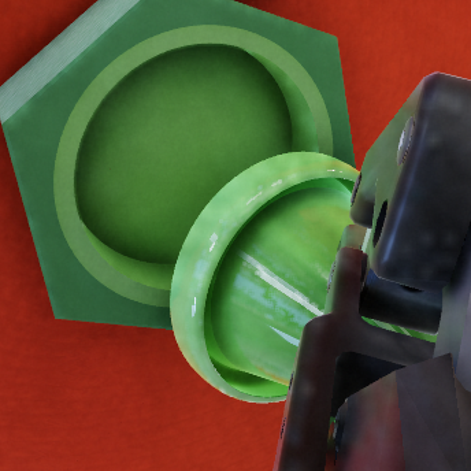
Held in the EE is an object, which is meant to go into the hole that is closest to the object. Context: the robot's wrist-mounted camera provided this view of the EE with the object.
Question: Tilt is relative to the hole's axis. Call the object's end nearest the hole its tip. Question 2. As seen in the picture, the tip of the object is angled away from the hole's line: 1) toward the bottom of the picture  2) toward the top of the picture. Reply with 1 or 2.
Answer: 2
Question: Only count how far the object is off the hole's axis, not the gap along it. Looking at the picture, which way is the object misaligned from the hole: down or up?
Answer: Down
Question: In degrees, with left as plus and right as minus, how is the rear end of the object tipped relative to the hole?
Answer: -9°
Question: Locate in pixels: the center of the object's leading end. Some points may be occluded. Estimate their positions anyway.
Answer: x=280, y=268
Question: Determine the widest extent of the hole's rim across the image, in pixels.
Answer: 260
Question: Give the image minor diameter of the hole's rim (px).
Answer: 230
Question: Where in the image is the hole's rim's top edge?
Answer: x=202, y=43
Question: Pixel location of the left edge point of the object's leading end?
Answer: x=166, y=305
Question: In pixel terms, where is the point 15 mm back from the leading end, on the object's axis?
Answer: x=311, y=291
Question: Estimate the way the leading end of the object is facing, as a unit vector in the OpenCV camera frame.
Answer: [-0.57, -0.18, 0.80]
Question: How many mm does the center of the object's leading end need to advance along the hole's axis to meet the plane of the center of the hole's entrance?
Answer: 10.6 mm
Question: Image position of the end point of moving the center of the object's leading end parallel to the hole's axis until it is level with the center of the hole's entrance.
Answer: x=266, y=253
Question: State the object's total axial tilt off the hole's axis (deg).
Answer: 9
